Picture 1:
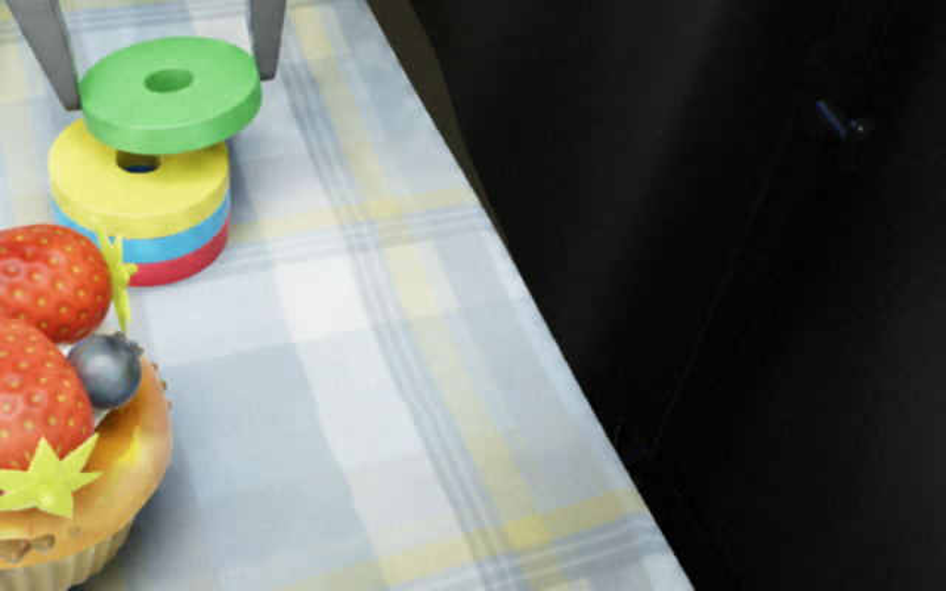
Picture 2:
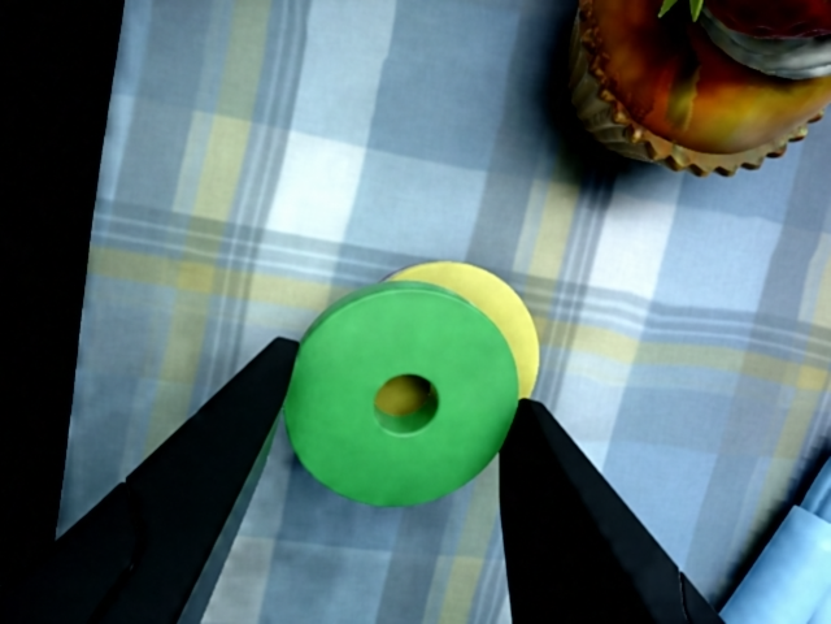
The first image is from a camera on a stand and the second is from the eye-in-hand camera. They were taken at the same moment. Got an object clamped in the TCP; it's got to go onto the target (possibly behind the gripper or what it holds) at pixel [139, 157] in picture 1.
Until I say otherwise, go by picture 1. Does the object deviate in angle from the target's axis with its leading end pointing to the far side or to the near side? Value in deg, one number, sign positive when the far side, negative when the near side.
-7
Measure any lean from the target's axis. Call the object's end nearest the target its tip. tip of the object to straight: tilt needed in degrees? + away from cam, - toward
+7°
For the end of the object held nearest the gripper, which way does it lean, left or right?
left
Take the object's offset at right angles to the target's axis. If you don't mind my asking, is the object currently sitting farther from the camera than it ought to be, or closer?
farther
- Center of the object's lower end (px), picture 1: (173,106)
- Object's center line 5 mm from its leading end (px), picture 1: (170,89)
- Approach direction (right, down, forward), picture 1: [-0.11, 0.71, 0.70]
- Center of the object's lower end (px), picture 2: (400,387)
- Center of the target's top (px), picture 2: (445,360)
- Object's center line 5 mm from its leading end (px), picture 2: (404,398)
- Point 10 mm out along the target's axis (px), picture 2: (453,370)
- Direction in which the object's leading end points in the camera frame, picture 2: [-0.17, -0.25, 0.95]
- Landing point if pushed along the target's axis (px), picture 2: (397,375)
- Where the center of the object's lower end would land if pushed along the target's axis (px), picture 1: (174,138)
